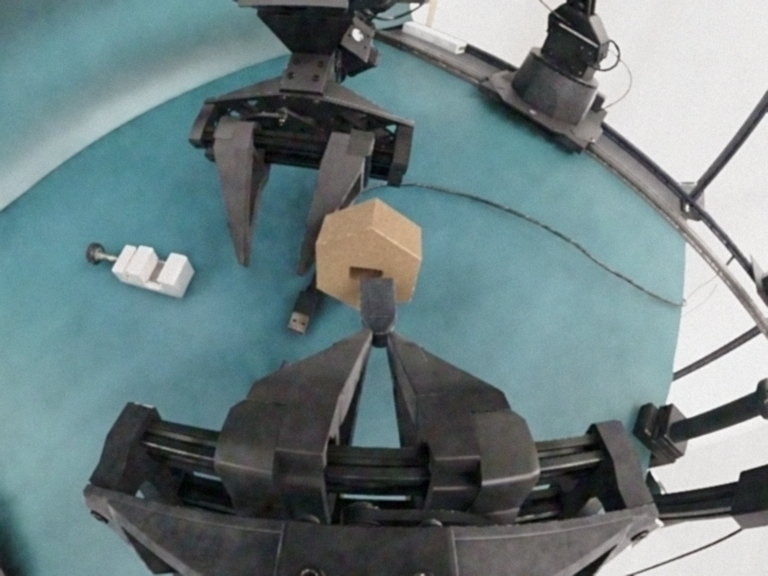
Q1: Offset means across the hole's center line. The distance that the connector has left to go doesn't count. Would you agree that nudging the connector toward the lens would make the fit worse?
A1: Yes
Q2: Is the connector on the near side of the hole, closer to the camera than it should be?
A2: Yes
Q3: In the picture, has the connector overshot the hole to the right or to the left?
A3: It has overshot to the right.
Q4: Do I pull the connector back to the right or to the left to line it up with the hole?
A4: left
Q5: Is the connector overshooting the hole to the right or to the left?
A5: right
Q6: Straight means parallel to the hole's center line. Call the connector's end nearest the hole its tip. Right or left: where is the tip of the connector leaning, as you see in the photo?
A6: left
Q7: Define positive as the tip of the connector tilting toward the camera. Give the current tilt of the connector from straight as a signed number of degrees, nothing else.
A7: 12
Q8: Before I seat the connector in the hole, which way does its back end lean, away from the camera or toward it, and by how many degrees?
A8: Away from the camera, by 12 degrees.
